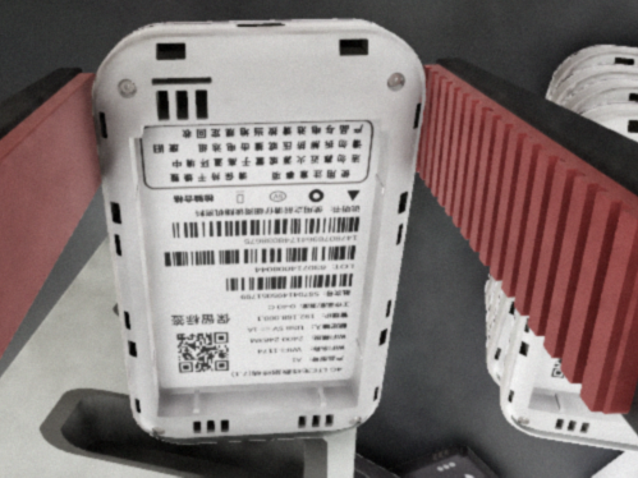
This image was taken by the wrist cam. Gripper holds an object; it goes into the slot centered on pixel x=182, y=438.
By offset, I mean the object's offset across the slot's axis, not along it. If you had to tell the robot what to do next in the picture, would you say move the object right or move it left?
I'd say move it left.
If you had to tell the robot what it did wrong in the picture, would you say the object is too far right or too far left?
I'd say it's too far right.
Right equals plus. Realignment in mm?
-19.6 mm
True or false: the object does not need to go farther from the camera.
True
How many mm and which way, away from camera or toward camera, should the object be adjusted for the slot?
0.7 mm toward the camera.
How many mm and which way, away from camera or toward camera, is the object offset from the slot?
0.7 mm away from the camera.
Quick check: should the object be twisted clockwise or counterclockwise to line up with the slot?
clockwise
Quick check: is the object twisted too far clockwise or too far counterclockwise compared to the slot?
counterclockwise
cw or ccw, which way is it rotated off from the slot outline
ccw
